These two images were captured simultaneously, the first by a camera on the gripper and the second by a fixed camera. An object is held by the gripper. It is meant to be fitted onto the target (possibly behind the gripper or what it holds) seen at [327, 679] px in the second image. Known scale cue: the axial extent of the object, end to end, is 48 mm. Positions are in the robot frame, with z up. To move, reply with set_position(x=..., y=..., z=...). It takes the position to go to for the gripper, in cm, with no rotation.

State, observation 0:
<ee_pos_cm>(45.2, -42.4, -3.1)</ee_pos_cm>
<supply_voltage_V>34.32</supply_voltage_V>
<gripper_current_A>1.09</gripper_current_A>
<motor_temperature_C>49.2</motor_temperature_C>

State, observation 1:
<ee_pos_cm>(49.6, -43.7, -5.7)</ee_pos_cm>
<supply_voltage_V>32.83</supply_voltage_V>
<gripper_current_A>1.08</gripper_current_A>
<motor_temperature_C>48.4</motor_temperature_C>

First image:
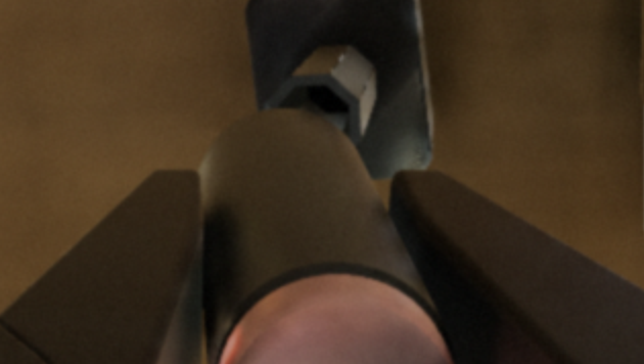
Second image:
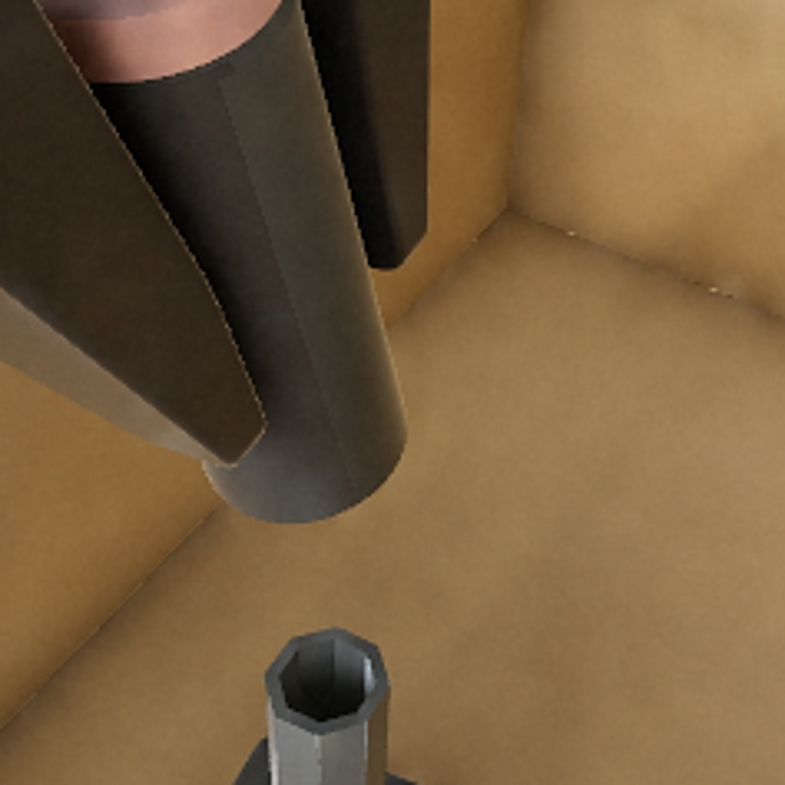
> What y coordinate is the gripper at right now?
-43.7

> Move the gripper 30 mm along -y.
set_position(x=49.6, y=-46.7, z=-5.7)

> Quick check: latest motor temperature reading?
48.4 C

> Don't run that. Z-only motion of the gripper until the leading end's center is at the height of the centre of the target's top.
set_position(x=49.6, y=-43.7, z=-9.3)
